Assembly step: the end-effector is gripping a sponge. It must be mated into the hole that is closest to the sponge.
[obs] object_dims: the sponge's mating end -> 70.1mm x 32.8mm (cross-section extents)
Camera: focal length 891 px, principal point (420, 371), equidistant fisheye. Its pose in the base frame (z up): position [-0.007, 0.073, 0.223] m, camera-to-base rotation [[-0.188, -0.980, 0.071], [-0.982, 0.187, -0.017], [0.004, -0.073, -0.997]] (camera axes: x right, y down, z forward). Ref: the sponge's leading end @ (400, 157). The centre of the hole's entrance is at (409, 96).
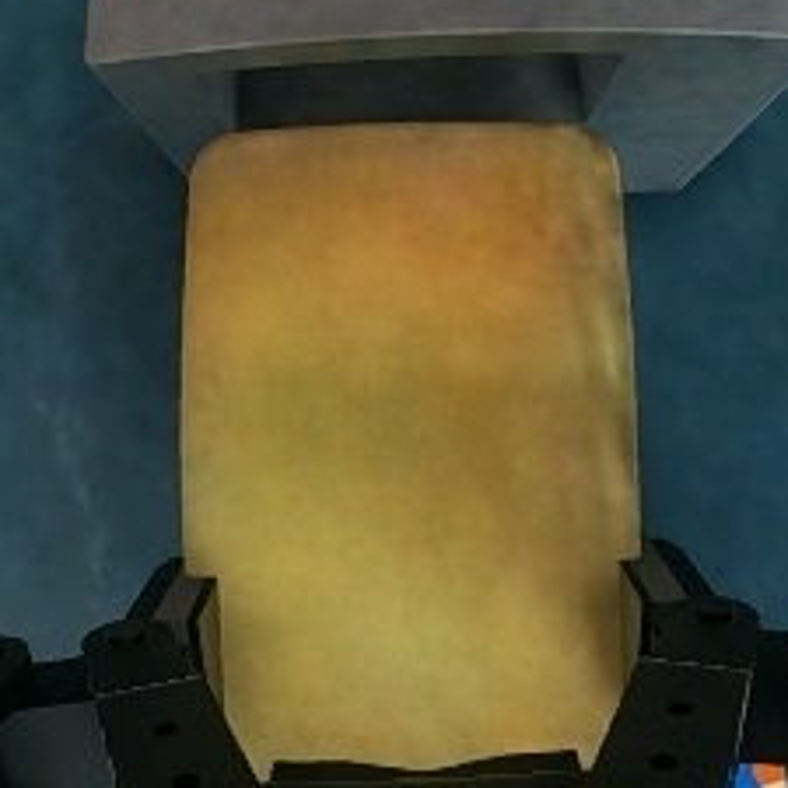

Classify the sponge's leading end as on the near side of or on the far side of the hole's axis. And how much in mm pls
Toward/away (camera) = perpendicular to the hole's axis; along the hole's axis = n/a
0 mm

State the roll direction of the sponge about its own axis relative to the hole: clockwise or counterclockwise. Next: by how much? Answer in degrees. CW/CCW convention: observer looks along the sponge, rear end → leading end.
Clockwise, 0.3°

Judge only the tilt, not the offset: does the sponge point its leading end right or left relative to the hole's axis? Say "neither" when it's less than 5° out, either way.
neither

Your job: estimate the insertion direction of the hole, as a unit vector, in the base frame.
[0.99, -0.14, 0.00]

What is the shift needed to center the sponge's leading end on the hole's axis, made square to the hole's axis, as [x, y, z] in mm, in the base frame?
[-0.3, -2.2, 0.2]

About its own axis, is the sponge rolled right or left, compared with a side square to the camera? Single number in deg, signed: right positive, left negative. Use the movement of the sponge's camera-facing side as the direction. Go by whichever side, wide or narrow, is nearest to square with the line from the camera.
-0.2
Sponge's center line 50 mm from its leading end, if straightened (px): (414, 441)
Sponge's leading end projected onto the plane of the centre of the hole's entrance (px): (397, 97)

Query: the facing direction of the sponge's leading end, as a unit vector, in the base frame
[0.99, -0.15, -0.08]

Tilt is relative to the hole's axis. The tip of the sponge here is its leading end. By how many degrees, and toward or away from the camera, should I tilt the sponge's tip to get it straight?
4.7 degrees, toward the camera.

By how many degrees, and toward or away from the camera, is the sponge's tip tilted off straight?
4.7 degrees, away from the camera.
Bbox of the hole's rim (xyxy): [191, 53, 625, 140]
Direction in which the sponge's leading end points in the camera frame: [-0.04, -0.99, 0.15]
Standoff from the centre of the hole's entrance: 12 mm
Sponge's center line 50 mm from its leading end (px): (410, 440)
